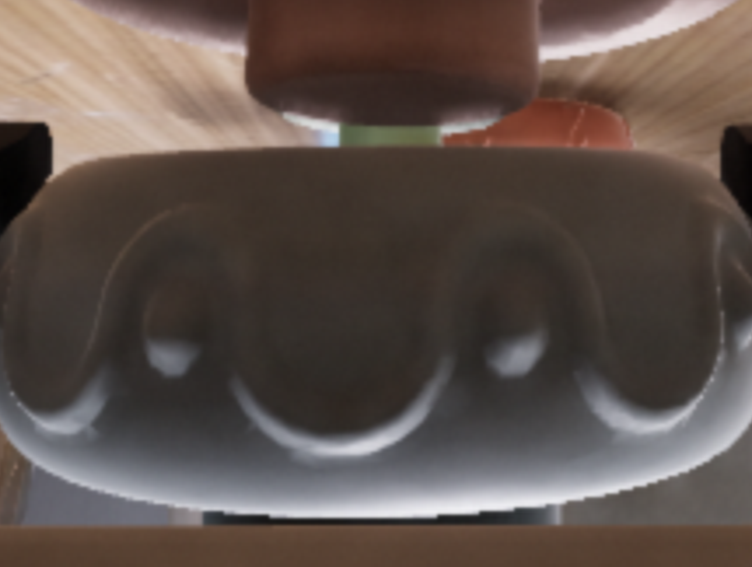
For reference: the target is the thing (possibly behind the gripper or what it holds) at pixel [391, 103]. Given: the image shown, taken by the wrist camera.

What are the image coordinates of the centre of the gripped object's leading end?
[385, 160]

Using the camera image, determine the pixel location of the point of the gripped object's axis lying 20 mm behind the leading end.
[382, 471]

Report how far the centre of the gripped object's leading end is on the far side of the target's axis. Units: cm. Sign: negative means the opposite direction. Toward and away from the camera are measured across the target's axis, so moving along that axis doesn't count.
0.47

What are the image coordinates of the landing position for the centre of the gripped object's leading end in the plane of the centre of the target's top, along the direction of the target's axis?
[387, 113]

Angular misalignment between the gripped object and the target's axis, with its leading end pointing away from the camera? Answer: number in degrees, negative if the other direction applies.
-5

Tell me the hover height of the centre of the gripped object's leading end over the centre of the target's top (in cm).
0.37 cm

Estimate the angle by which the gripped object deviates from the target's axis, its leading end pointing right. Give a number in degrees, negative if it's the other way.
-1

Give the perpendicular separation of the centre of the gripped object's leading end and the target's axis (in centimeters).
0.47 cm
